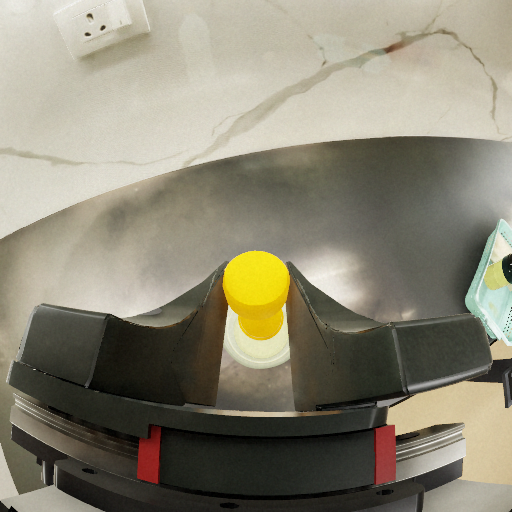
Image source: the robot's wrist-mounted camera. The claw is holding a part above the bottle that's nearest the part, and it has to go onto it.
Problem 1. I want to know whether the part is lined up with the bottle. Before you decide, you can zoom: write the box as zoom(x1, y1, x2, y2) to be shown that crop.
zoom(180, 210, 320, 350)
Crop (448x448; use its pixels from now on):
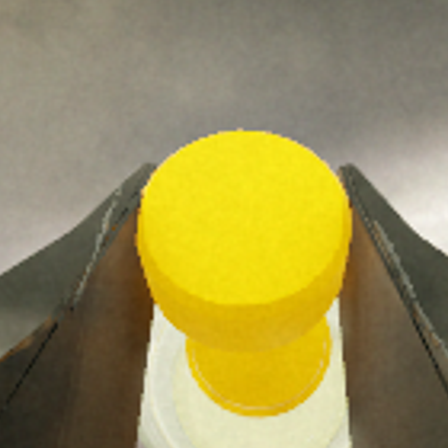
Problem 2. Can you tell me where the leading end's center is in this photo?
[244, 260]
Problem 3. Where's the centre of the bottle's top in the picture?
[258, 341]
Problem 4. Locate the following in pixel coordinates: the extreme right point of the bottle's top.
[326, 340]
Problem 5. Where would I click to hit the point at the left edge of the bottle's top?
[191, 341]
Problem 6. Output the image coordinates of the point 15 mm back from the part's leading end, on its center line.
[242, 216]
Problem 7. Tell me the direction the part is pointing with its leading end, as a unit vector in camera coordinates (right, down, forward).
[0.02, 0.57, 0.82]
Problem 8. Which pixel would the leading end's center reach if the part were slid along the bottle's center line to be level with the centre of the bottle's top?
[247, 294]
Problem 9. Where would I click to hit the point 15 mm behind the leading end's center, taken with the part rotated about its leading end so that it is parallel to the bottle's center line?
[243, 239]
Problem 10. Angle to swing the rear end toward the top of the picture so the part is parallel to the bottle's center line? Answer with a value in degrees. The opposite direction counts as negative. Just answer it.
-14
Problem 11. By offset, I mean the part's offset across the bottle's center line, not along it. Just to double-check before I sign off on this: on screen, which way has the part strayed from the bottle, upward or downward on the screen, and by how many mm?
Upward, 9.7 mm
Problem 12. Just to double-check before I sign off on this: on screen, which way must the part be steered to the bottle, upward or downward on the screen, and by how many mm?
Downward, 9.7 mm
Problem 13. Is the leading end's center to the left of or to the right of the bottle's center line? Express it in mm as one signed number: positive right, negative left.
-2.2
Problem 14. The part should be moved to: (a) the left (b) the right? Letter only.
b
